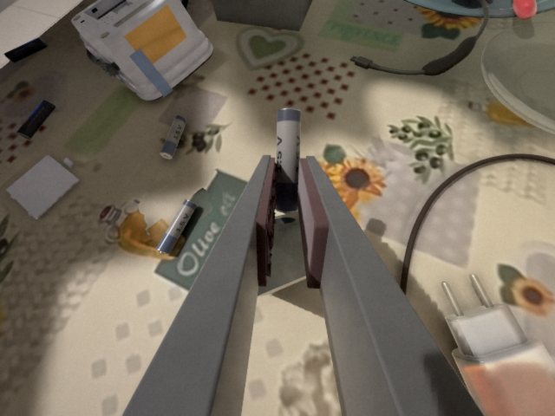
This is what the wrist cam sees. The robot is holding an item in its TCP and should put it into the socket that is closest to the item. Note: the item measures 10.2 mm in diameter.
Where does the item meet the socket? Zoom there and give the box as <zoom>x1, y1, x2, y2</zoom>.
<zoom>200, 140, 320, 260</zoom>
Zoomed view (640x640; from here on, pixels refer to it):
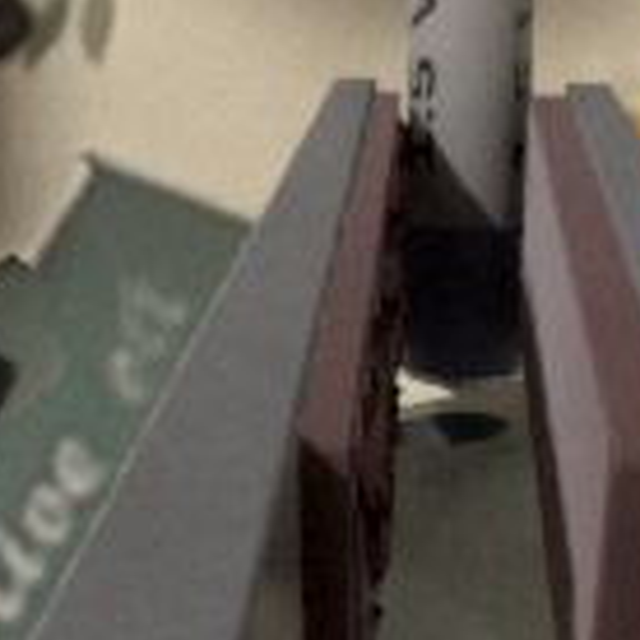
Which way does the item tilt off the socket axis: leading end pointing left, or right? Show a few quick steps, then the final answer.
Leading end at (463, 389)
30 mm back along its center line: (470, 26)
If it were straight, that would be at (435, 27)
The difference has a component of 35.3 px right
At about 12.42 px/mm, that's 35.3 / 12.42 = 2.8 mm
Its back end leans asin(2.8 / 30) = 5° that way, so its leading end points left
So: Left
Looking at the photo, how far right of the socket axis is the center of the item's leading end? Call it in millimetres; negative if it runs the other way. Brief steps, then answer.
Leading end at (463, 389), socket at (442, 428)
Gap along the axis ≈ 3.4 mm
Pushed straight in, it lands at (466, 427)
Its miss has a component of 23.4 px right
Scale that way ≈ 11.59 px/mm
Offset = 23.4 / 11.59 = 2.0 mm
So: +2.0
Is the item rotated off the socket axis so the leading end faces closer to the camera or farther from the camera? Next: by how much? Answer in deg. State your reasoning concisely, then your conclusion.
If it were straight, the item would be seen about 77° from end-on
It's seen about 78° from end-on
Its back end leans 78 - 77 = 1° farther from the camera, so its leading end points closer to the camera
So: Closer, 1 degree
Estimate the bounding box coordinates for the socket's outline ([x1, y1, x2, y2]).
[378, 412, 507, 447]
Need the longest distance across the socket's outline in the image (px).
130 px
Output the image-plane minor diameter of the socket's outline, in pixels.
33 px
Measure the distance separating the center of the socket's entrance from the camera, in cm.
9.9 cm
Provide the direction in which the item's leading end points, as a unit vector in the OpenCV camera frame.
[-0.01, 0.98, 0.19]
